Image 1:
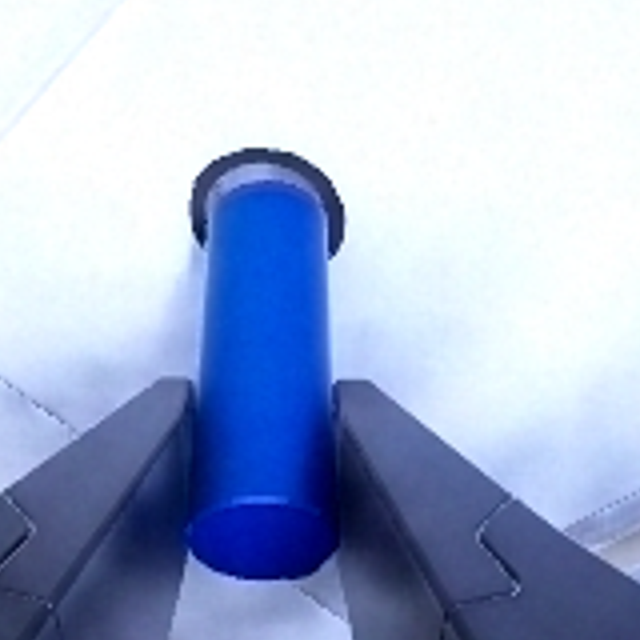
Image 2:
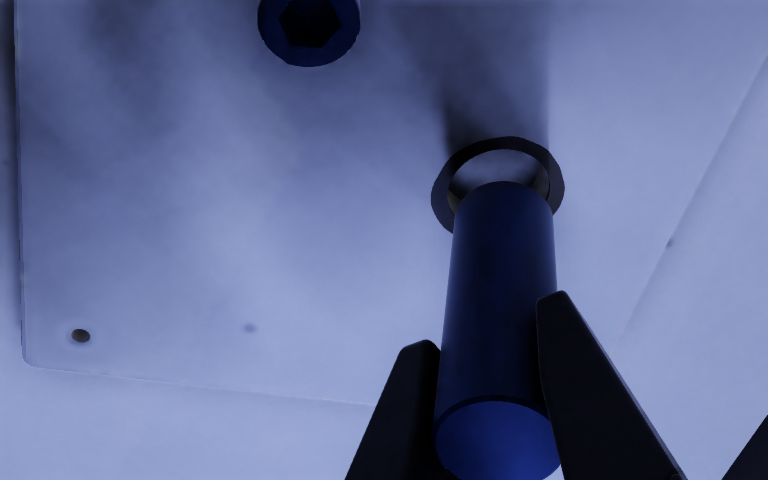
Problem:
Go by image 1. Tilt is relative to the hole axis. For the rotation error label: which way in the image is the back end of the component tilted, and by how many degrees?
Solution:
Right, 9°
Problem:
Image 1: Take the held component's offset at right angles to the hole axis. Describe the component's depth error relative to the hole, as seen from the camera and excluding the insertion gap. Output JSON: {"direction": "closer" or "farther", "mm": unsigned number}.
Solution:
{"direction": "closer", "mm": 2.2}
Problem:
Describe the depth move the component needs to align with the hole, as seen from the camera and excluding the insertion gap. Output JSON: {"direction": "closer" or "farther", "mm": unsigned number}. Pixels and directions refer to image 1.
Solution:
{"direction": "farther", "mm": 2.2}
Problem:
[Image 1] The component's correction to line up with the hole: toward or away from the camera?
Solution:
Away
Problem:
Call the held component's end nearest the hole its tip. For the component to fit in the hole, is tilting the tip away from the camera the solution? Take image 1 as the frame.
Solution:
Yes
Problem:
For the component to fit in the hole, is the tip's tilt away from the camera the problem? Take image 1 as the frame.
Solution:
No
